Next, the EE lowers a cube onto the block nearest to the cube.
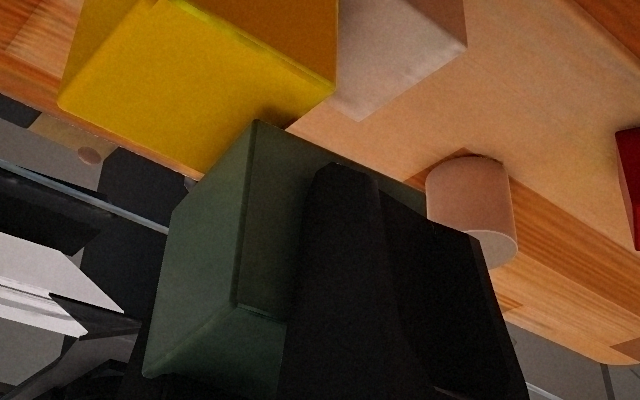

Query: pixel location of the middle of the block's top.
(351, 51)
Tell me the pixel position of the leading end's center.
(295, 201)
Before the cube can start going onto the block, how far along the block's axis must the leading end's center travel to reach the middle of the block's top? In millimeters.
32.8 mm
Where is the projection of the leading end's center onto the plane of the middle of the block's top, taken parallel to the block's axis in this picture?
(302, 48)
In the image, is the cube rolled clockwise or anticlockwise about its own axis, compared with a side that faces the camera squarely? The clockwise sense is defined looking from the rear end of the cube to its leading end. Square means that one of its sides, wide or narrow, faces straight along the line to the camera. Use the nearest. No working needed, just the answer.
clockwise
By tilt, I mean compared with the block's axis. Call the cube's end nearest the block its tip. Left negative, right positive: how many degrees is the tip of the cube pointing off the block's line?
1.6°
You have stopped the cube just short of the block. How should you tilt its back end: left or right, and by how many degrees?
Right, 1.6°
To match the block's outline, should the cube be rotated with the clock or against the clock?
with
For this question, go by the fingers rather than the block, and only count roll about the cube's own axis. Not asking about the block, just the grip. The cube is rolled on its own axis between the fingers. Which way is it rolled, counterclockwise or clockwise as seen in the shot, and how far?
Counterclockwise, 9.6°
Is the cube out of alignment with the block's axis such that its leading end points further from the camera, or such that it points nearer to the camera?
further
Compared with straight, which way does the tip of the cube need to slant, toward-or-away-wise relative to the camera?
Toward the camera
